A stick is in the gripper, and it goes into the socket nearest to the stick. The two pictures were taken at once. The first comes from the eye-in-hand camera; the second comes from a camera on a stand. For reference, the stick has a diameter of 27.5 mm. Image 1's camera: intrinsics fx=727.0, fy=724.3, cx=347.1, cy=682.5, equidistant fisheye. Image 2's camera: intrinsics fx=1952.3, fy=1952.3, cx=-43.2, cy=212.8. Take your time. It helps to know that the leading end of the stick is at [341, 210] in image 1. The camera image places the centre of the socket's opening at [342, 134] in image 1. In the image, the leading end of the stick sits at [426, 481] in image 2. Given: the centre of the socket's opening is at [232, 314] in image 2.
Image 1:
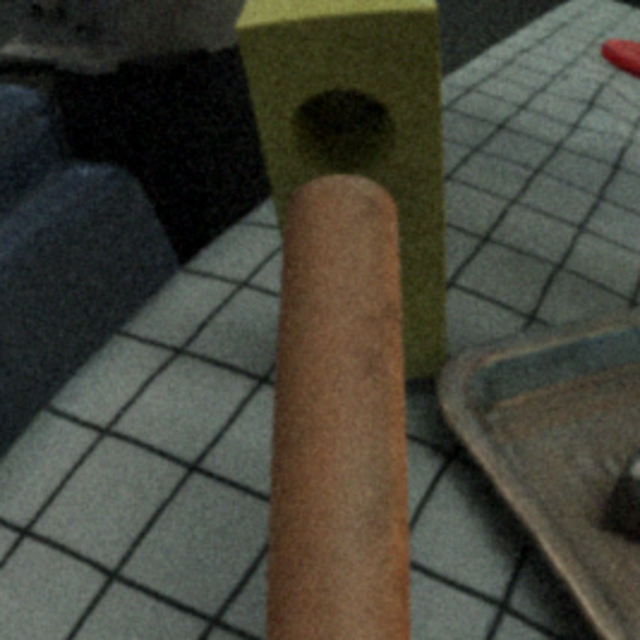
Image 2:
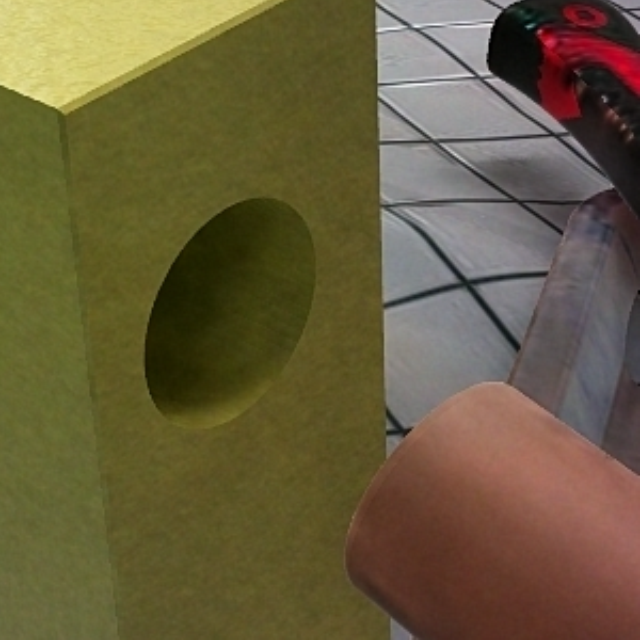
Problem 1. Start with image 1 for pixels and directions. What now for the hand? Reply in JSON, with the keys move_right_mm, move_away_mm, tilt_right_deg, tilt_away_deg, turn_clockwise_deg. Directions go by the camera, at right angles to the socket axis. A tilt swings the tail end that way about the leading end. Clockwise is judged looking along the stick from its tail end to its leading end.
{"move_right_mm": 0.1, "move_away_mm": -9.0, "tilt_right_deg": 0, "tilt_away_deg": -13, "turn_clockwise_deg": 0}
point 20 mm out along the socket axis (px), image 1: [341, 165]
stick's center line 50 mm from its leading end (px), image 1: [339, 367]
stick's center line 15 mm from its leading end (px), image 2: [536, 566]
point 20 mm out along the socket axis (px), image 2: [366, 379]
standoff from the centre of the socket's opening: 29 mm
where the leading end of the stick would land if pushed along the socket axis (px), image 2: [230, 381]
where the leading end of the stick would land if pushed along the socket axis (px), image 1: [341, 161]

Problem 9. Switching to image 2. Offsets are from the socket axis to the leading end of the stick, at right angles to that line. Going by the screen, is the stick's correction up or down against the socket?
The correction is up on the screen.

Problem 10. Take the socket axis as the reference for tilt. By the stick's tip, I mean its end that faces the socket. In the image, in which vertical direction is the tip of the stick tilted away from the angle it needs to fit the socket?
Up

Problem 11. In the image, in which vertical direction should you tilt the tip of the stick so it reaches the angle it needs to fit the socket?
Down
